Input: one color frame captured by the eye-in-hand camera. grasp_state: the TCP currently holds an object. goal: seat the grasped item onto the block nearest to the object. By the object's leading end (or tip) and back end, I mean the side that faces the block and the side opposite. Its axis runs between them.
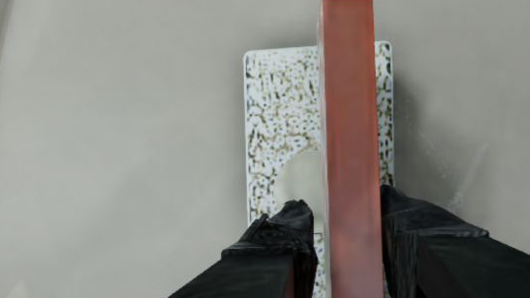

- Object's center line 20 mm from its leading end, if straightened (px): (352, 193)
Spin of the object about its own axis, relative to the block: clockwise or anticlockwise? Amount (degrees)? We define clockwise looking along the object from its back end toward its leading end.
Anticlockwise, 1 degree
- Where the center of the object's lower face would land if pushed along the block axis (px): (338, 191)
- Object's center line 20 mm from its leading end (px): (352, 194)
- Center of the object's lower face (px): (344, 192)
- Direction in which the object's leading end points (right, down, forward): [0.00, 0.08, 1.00]
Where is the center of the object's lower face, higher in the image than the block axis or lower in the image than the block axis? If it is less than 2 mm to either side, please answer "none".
none
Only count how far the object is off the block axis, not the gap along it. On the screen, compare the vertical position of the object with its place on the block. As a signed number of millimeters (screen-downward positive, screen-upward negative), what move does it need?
-1.1 mm
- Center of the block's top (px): (319, 186)
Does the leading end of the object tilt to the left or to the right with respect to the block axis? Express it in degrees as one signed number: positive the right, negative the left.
0
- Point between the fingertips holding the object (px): (347, 207)
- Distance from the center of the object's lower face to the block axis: 4.7 mm
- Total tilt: 0 degrees
